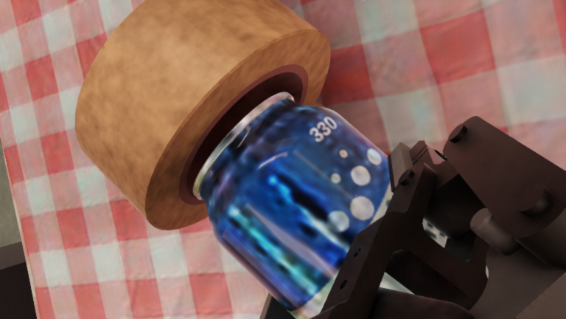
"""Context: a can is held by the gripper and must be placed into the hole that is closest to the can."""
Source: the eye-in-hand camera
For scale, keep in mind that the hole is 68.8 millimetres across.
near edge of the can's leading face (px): (228, 132)
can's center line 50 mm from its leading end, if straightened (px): (338, 232)
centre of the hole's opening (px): (248, 138)
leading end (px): (242, 145)
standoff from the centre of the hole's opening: 6.6 mm
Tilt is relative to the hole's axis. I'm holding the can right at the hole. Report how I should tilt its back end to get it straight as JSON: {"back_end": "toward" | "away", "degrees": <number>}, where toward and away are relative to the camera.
{"back_end": "toward", "degrees": 7}
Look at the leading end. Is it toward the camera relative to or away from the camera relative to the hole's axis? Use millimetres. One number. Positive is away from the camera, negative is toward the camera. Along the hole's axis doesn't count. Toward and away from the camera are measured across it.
-17.0
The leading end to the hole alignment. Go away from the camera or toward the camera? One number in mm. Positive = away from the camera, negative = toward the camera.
17.0
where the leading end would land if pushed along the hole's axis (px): (231, 134)
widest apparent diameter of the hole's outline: 162 px
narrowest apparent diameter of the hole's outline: 58 px
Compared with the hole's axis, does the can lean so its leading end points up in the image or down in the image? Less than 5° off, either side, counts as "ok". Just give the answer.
ok
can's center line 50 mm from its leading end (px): (338, 232)
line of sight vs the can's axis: 76°
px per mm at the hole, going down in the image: 2.3
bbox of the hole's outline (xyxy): [186, 72, 302, 198]
